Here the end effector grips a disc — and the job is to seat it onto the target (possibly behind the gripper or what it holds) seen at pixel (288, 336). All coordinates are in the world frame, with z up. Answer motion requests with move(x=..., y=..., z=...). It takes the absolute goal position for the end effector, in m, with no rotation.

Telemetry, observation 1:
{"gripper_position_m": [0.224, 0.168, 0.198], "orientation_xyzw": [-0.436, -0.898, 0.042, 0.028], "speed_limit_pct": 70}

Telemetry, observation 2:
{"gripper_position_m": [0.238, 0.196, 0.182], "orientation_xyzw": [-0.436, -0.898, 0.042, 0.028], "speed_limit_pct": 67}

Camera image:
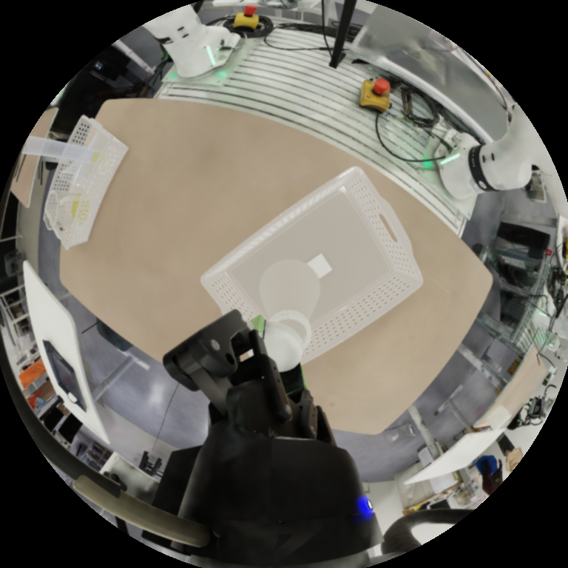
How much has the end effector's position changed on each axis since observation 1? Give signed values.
[0.014, 0.028, -0.016]
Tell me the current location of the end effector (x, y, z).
[0.238, 0.196, 0.182]
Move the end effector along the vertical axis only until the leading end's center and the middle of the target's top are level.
move(x=0.238, y=0.196, z=0.174)
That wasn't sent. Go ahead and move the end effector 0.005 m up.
move(x=0.238, y=0.196, z=0.187)
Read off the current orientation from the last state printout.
[-0.436, -0.898, 0.042, 0.028]
